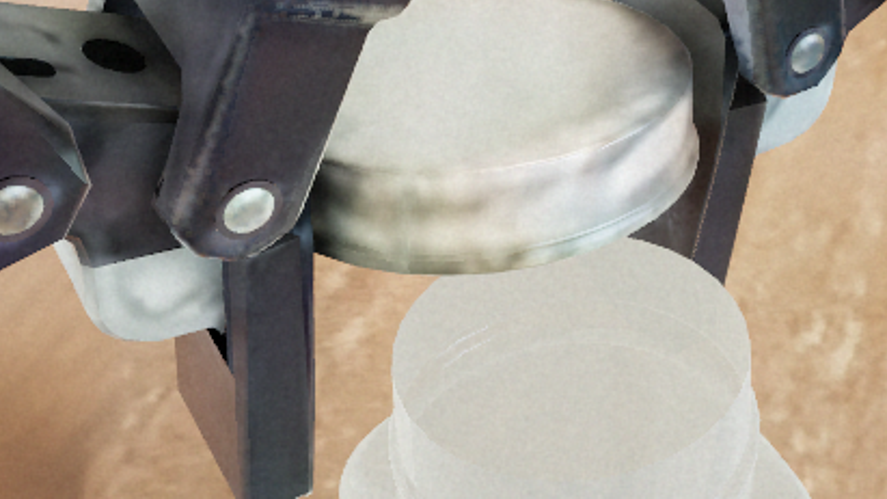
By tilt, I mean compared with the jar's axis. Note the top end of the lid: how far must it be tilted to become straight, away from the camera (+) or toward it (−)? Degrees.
-7°

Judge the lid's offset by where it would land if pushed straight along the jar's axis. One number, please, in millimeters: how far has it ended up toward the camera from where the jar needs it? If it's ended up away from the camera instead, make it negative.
-13 mm

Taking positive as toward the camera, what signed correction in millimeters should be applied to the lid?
+13 mm

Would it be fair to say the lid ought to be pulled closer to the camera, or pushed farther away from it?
pulled

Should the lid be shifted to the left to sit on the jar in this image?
No
